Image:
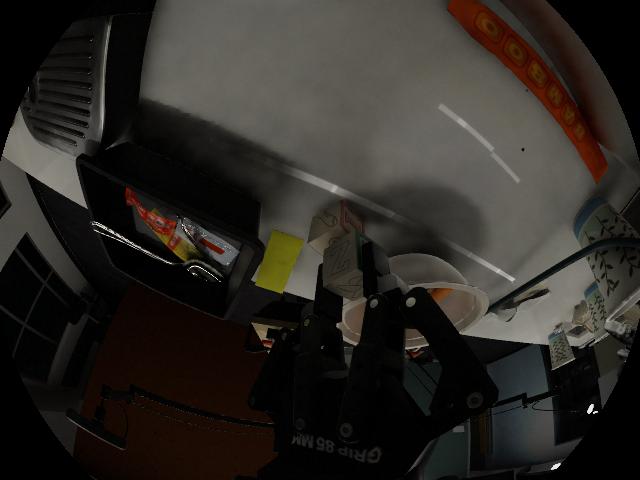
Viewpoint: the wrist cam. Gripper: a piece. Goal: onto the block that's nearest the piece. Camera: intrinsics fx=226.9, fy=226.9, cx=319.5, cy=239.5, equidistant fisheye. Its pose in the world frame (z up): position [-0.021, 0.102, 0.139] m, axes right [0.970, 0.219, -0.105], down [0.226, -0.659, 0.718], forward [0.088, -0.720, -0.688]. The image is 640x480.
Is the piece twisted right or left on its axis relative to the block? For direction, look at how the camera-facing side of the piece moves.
left

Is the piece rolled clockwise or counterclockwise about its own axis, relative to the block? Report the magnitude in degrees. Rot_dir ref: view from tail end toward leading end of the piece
counterclockwise, 7.8°

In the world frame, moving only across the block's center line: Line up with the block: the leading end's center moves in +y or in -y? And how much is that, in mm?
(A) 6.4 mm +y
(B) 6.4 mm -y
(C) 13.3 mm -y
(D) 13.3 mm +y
B

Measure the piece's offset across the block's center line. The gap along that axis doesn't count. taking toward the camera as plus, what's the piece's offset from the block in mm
+3.1 mm

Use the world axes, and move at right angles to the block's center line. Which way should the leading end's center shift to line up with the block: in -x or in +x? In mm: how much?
-x, 11.2 mm

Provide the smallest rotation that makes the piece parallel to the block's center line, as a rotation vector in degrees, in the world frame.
[-3, -3, 0]

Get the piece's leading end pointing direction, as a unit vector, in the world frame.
[-0.06, 0.06, -1.00]

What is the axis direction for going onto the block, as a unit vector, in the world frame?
[0.00, 0.00, -1.00]

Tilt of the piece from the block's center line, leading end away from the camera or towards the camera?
towards

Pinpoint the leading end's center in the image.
x=354, y=249

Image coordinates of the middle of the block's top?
x=336, y=247

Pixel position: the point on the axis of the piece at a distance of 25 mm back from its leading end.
x=355, y=281

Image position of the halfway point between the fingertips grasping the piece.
x=353, y=259

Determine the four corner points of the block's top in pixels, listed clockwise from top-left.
x=306, y=243, x=340, y=224, x=366, y=250, x=332, y=265

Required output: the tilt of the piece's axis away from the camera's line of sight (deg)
52.4°

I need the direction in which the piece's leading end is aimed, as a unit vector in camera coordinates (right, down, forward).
[0.06, -0.77, 0.64]

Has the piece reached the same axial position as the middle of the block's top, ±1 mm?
no

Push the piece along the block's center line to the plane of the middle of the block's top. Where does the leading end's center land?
x=354, y=244

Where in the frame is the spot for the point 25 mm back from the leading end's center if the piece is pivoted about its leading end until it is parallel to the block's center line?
x=353, y=279

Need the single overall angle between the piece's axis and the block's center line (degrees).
4.7°
